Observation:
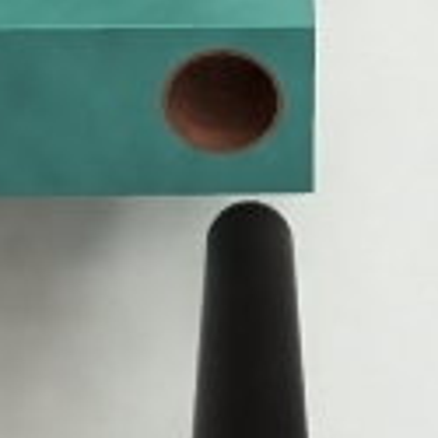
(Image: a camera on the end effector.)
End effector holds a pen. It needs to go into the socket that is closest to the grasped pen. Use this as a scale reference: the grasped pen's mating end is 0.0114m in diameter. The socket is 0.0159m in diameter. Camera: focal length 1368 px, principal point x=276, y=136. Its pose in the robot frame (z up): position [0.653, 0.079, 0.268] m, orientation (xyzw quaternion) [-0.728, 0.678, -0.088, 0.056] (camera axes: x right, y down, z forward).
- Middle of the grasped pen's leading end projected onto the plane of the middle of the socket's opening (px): x=251, y=112
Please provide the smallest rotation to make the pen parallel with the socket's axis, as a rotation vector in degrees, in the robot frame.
[0, 0, 0]
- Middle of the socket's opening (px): x=222, y=102
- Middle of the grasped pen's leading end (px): x=249, y=227
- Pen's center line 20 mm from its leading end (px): x=250, y=328
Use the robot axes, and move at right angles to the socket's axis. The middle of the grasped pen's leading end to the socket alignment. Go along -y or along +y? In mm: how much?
4.3 mm +y
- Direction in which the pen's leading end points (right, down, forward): [-0.02, -0.53, 0.85]
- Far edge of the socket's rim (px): x=221, y=149
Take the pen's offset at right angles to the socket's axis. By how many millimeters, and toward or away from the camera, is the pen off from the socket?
1.5 mm away from the camera.
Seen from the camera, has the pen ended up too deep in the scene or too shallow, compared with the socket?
Too deep
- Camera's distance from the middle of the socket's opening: 19.8 cm
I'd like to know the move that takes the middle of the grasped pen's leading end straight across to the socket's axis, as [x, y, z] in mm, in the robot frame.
[0.9, 4.3, 1.0]
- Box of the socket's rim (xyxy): [167, 54, 277, 149]
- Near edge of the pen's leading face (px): x=251, y=194
